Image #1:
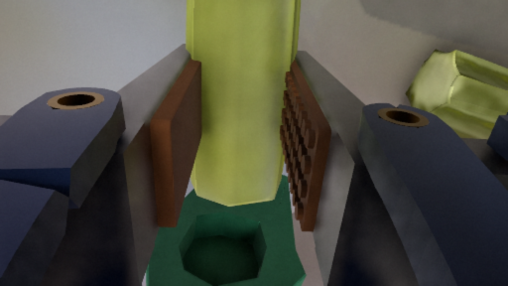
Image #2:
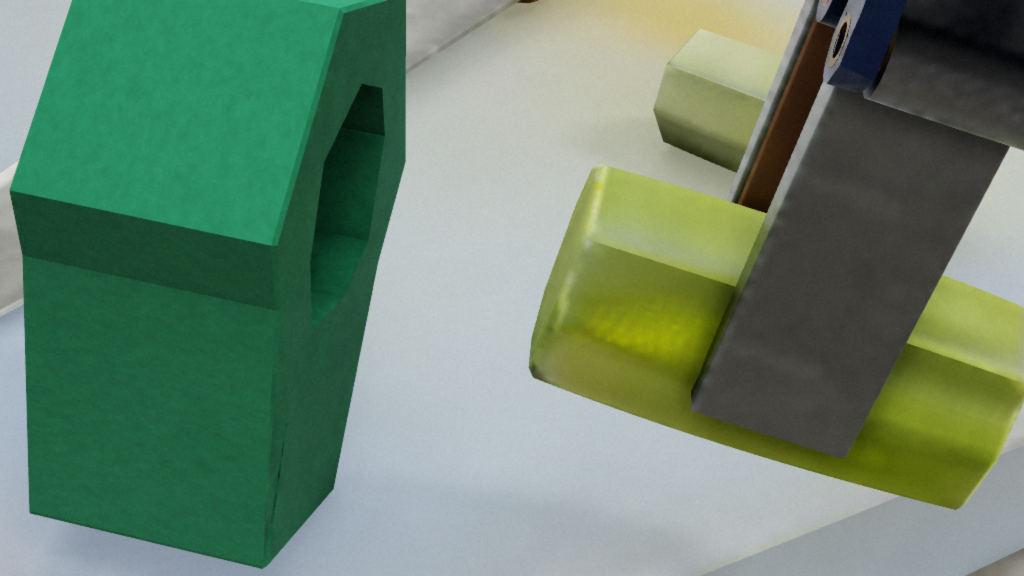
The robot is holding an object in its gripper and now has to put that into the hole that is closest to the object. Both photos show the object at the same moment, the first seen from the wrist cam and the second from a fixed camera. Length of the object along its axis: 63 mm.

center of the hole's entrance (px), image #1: (224, 245)
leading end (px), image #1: (237, 182)
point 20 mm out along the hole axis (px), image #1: (232, 210)
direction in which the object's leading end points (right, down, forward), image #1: [-0.07, 0.90, 0.42]
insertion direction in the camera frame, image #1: [-0.19, 0.78, 0.60]
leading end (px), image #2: (562, 259)
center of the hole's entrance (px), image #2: (349, 198)
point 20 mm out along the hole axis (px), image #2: (487, 227)
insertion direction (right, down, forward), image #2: [-0.97, -0.20, 0.15]
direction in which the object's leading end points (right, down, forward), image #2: [-0.94, -0.33, -0.06]
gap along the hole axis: 31.1 mm
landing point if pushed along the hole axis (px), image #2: (348, 215)
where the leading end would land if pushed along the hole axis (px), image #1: (224, 239)
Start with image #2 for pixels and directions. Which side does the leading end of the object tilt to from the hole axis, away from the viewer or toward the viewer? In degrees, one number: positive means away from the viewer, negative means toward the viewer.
-12
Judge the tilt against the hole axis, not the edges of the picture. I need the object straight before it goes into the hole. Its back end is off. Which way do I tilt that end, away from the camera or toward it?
Toward the camera.
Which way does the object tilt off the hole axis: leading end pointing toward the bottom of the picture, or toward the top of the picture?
up
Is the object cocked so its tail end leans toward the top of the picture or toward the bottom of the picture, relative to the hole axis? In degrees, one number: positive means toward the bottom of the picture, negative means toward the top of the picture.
8
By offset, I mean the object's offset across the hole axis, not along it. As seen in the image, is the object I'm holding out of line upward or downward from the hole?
downward
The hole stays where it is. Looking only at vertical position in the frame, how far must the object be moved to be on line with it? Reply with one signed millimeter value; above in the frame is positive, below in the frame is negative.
+2.3 mm
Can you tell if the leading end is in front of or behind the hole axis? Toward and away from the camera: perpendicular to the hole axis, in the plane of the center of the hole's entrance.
behind
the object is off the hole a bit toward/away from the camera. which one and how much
away, 1.5 mm
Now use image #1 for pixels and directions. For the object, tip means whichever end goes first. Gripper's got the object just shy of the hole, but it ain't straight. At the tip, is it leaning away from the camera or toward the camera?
Toward
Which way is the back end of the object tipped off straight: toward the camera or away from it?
The back end is tipped away from the camera.
